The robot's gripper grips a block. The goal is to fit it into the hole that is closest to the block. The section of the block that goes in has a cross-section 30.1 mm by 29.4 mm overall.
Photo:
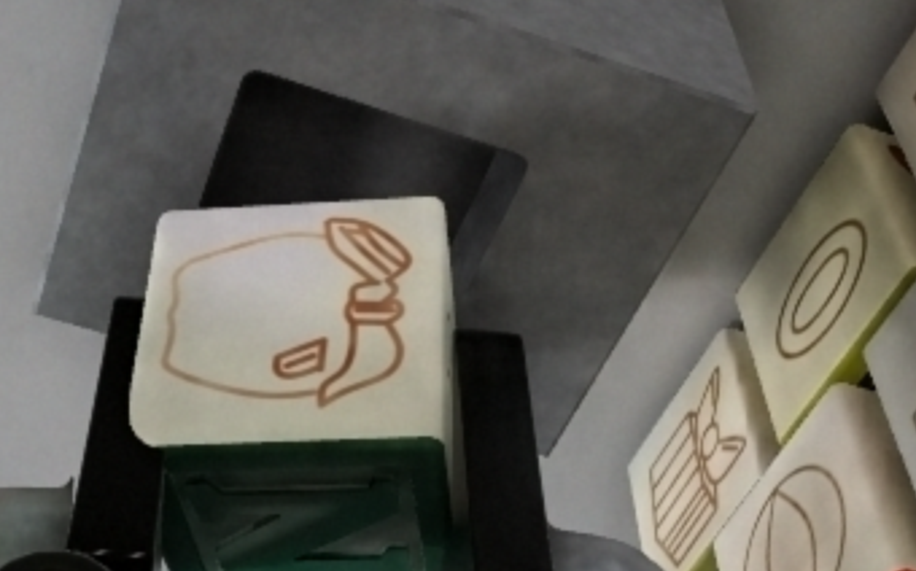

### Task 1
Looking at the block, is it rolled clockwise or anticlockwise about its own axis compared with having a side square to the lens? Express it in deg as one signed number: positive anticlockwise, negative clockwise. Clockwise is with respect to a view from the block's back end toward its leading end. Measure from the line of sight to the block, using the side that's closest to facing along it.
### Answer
10
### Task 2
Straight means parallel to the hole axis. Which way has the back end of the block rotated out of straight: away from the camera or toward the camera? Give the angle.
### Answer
Away from the camera, 12°
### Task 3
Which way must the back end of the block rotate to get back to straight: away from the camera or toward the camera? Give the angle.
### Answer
Toward the camera, 12°
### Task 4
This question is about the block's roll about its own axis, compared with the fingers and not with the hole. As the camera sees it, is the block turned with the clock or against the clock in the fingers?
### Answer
against
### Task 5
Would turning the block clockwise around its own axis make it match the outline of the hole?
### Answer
yes
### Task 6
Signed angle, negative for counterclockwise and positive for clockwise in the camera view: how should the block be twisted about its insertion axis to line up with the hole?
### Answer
26°
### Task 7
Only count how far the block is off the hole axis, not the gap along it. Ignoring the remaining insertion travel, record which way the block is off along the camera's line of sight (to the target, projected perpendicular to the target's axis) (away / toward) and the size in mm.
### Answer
Away, 4.7 mm
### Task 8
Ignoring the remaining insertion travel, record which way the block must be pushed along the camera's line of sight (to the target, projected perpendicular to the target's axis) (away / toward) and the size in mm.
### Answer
Toward, 4.7 mm
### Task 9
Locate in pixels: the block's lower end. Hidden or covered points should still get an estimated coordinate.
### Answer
(317, 294)
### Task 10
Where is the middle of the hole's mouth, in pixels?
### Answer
(341, 233)
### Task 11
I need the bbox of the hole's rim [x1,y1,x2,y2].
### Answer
[164, 66, 534, 376]
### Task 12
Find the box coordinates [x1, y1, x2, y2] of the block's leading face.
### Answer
[156, 189, 460, 383]
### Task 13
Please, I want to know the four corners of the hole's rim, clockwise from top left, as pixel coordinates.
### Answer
(245, 66), (534, 157), (422, 376), (164, 303)
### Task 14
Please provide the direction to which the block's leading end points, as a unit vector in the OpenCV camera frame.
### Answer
[0.05, -0.80, 0.60]
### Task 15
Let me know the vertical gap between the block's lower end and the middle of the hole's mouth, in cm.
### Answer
0.51
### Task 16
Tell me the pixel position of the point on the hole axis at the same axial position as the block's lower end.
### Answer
(339, 261)
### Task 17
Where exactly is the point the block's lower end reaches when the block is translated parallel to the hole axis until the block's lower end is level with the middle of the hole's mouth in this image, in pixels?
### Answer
(319, 266)
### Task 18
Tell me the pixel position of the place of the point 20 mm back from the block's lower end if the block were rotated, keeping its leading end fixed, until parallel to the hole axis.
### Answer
(309, 417)
